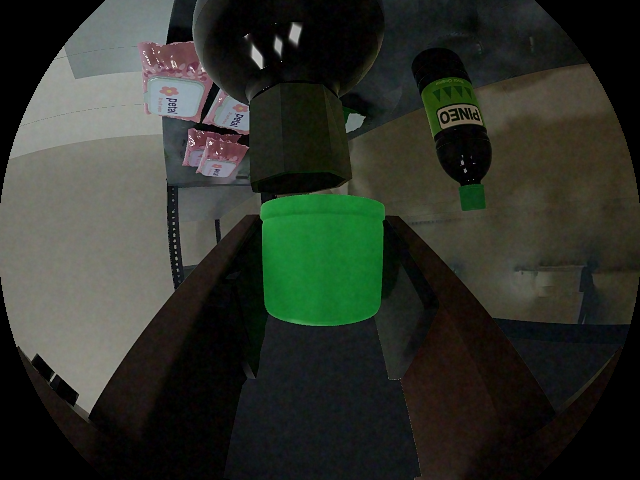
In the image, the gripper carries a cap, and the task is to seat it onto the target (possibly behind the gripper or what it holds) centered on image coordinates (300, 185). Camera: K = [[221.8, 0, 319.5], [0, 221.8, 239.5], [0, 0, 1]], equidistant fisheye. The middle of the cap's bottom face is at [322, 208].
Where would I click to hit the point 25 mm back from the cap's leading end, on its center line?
[322, 308]

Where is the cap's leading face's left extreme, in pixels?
[262, 208]

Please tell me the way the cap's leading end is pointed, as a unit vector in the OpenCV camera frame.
[0.00, -1.00, 0.03]

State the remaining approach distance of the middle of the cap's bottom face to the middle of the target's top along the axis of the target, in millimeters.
6 mm

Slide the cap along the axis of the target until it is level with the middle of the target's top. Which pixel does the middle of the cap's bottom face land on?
[320, 185]

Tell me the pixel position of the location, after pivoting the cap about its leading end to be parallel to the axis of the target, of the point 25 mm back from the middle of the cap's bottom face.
[332, 305]

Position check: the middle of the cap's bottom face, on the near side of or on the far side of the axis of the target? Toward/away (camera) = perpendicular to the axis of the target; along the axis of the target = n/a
far side

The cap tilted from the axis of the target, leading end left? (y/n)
no

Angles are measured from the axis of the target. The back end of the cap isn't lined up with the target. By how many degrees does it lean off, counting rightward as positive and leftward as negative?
-5.8°

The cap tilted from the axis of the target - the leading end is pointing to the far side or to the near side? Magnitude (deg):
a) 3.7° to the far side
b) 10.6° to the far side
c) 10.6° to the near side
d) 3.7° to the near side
a

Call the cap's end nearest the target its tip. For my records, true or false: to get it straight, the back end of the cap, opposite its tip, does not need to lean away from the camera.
False
